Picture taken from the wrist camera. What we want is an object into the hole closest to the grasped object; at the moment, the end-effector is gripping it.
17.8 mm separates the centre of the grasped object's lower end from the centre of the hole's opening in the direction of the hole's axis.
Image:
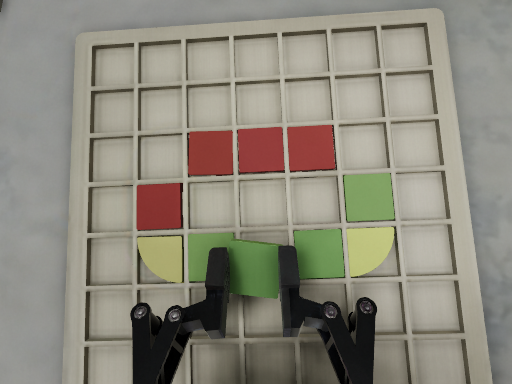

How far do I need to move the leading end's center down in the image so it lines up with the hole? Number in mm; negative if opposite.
-3.3
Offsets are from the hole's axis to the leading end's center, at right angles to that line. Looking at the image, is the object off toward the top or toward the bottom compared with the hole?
It's off toward the bottom of the image.
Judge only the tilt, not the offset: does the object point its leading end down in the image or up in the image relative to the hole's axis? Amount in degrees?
Can't tell exactly from this view: somewhere between 34.0 deg up and 0.0 deg. A closer look or another angle would help.
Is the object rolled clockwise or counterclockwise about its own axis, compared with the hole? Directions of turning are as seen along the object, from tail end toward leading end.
Clockwise
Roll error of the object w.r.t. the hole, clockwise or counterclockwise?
Clockwise
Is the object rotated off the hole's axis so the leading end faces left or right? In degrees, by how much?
Hard to tell from this view: somewhere between 12.0 deg left and 23.0 deg right. A closer look or another angle would help.
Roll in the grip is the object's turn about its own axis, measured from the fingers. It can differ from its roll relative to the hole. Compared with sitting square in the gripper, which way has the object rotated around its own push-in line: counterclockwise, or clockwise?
It has rotated clockwise, by 8.6 degrees.
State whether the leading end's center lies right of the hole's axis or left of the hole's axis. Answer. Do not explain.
Left
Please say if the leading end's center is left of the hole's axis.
Yes
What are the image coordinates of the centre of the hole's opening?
[265, 255]
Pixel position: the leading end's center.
[254, 267]
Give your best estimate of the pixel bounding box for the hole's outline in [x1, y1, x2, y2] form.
[240, 230, 291, 281]
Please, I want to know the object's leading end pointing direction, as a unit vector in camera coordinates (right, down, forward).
[0.03, -0.09, 1.00]
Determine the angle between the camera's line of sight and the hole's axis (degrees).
6.8
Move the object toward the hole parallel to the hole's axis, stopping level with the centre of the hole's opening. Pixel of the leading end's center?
[255, 261]
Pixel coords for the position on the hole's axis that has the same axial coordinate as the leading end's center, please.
[264, 260]
